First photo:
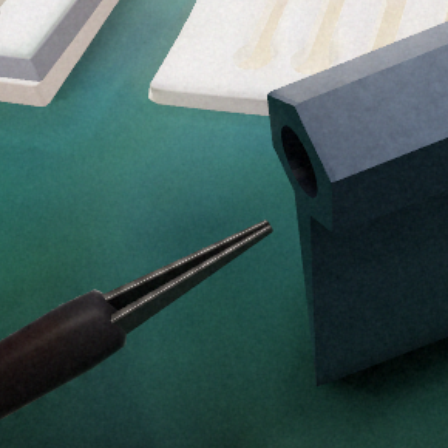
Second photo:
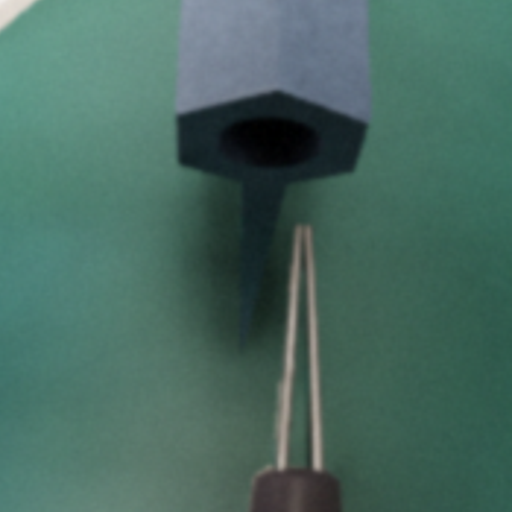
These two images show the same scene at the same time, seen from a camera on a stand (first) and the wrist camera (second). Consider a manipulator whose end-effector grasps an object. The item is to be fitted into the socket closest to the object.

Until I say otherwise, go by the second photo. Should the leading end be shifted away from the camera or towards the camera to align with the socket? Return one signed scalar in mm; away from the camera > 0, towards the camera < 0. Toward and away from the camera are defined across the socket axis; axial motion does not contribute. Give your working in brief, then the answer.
The second photo: leading end at (303, 225), socket at (269, 143)
The first photo: leading end at (270, 225), socket at (298, 161)
Let g be the gap along the axis, d the offset away from the second photo's camera, and s the offset to the right in the second photo
s ≈ 3.0 mm
In the second photo it looks 7.4 mm out along the axis: 0.87 g + 0.49 d - 0.01 s = 7.4
In the first photo it looks 5.8 mm across the axis (down is positive): 0.69 d + 0.73 s = 5.8
Solving: g = 5.6 mm, d = 5.2 mm
Answer: -5.2
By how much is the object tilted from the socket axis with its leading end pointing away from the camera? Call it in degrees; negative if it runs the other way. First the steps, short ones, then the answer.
If it were straight, the object would be seen about 65° from end-on
It's seen about 79° from end-on
Its tail end leans 79 - 65 = 14° away from the camera, so its leading end points towards the camera
Answer: -14
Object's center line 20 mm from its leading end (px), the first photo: (129, 306)
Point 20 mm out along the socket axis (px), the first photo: (139, 224)
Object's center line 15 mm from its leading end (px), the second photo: (299, 389)
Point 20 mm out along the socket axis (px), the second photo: (266, 358)
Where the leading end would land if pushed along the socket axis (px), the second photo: (304, 171)
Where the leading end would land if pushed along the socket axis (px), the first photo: (314, 208)
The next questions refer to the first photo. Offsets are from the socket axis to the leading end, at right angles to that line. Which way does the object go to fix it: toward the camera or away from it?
Toward the camera, 1.9 mm.
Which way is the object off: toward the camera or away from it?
Away from the camera, 1.9 mm.
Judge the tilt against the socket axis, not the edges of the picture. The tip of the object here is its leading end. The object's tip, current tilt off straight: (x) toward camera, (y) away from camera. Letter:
x
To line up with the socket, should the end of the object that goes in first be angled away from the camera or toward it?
away
